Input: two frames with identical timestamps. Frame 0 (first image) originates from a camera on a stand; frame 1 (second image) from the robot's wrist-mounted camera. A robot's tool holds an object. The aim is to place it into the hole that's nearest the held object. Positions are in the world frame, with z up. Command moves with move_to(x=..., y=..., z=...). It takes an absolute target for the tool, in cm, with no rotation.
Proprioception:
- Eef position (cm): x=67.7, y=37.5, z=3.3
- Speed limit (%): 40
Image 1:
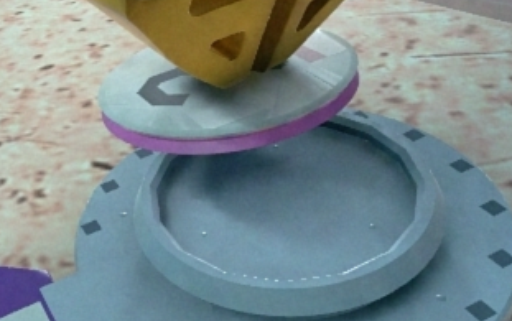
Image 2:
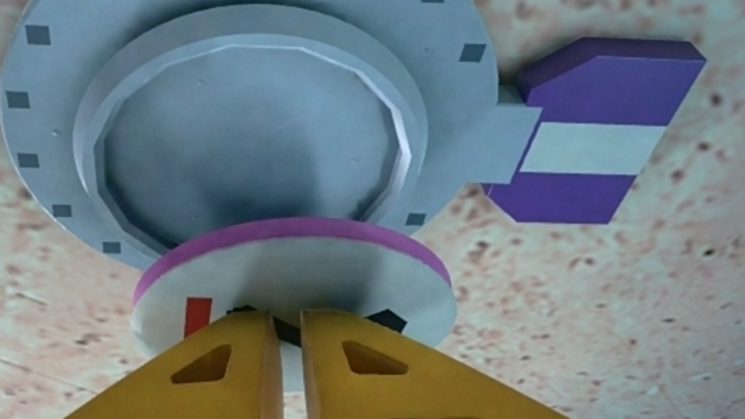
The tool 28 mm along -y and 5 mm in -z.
move_to(x=67.7, y=34.7, z=2.8)

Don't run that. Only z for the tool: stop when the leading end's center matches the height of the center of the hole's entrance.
move_to(x=67.7, y=37.5, z=1.7)
